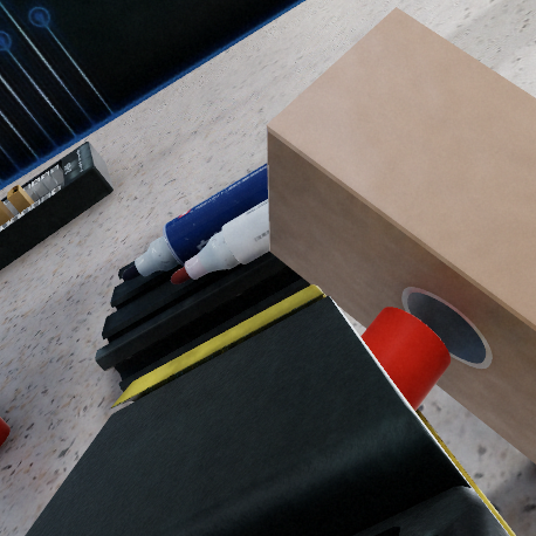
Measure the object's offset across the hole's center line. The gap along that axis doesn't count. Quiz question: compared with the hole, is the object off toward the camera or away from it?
Toward it

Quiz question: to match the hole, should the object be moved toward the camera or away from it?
Away from it

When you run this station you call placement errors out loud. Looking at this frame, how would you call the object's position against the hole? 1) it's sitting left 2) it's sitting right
1

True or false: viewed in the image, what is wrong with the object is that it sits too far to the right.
False

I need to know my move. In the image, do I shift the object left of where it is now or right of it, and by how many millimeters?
Right of it, 3 mm
